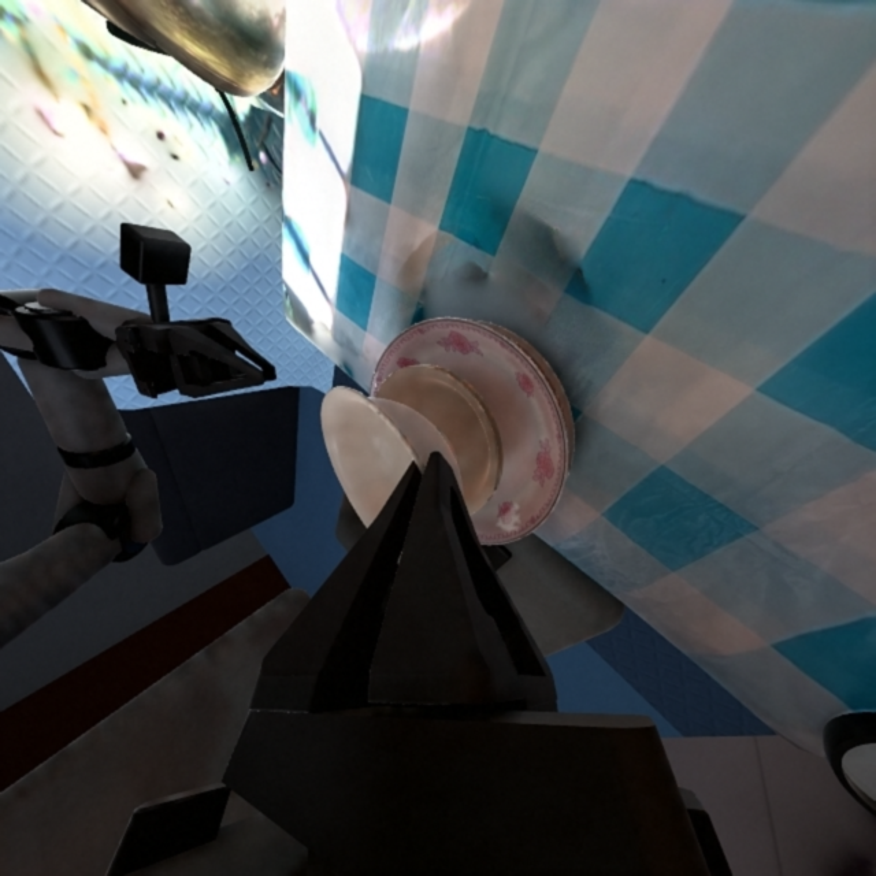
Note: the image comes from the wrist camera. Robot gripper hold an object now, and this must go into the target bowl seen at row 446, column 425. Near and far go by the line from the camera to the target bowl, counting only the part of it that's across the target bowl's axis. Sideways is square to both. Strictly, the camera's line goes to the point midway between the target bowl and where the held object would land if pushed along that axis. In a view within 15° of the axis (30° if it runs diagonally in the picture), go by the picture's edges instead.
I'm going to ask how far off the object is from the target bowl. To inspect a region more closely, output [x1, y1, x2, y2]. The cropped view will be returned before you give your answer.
[330, 240, 680, 590]
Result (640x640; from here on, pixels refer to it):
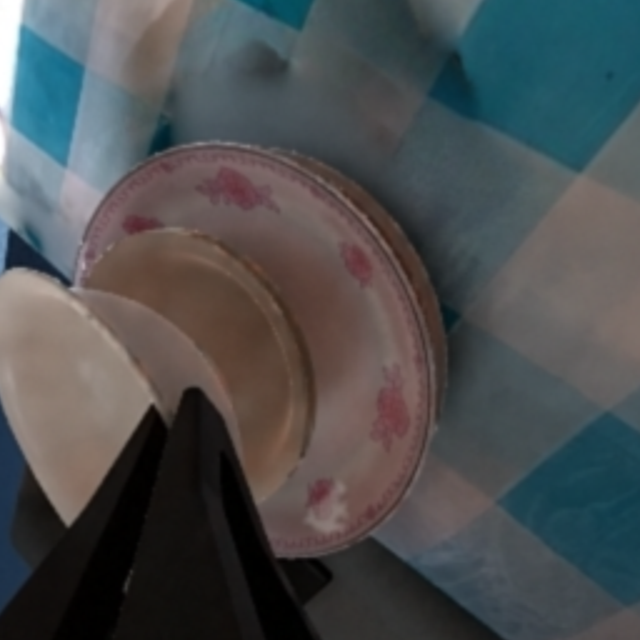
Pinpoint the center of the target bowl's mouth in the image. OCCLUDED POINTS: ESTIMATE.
(174, 378)
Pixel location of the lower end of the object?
(185, 393)
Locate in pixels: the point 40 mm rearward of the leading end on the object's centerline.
(90, 450)
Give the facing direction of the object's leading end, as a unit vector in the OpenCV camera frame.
[0.71, -0.40, 0.58]
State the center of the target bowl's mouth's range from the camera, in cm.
19.8 cm
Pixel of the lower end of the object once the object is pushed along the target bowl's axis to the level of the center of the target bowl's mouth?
(209, 379)
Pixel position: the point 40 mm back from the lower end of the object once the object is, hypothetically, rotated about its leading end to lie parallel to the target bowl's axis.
(99, 442)
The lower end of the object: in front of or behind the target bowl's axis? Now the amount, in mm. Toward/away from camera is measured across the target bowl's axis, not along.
In front, 16 mm
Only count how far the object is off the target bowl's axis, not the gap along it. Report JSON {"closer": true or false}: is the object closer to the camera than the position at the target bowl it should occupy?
{"closer": true}
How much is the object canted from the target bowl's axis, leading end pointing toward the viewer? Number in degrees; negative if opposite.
11.1
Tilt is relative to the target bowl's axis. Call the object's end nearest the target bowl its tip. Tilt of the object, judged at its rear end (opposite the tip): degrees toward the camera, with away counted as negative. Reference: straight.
-11.1°
